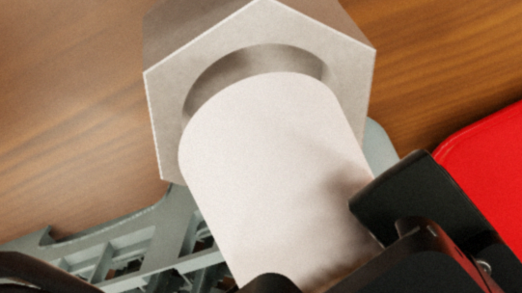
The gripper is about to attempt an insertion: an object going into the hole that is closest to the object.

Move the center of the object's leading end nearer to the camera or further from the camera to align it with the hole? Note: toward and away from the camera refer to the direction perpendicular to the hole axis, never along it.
Further
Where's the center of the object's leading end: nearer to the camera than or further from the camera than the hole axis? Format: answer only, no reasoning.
Nearer
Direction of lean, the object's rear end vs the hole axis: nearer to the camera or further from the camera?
Further
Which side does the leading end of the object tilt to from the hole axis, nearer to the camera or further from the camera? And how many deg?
Nearer, 8°
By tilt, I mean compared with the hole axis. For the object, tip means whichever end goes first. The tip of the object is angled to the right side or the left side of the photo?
It is angled to the left side.
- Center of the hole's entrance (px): (263, 118)
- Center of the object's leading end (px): (261, 142)
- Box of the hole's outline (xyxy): [181, 43, 342, 180]
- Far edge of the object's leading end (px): (277, 192)
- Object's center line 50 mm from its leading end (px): (303, 228)
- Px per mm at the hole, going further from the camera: 1.7
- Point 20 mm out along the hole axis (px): (271, 142)
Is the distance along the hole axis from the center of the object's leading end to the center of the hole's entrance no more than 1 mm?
No
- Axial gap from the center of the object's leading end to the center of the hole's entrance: 23.6 mm
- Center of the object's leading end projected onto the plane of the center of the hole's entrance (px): (252, 113)
